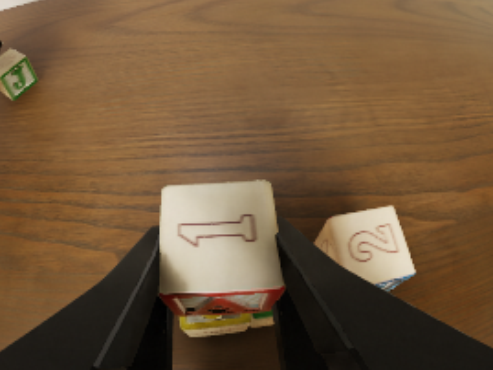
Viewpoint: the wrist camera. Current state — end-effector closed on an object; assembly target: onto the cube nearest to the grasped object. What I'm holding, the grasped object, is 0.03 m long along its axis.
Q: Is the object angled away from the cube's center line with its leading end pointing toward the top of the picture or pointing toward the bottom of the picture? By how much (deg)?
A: Down, 1.0°

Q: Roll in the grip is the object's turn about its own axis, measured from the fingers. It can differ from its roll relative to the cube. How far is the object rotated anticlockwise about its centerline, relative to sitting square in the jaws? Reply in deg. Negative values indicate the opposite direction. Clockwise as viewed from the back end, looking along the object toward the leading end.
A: -0.6

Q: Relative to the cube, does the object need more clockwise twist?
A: No.

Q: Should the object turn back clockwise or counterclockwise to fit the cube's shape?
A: counterclockwise
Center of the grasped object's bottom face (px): (221, 270)
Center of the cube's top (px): (212, 293)
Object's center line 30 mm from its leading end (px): (218, 233)
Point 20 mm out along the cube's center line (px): (209, 282)
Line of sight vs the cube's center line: 12.7°
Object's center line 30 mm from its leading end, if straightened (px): (218, 235)
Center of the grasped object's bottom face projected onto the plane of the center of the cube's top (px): (222, 295)
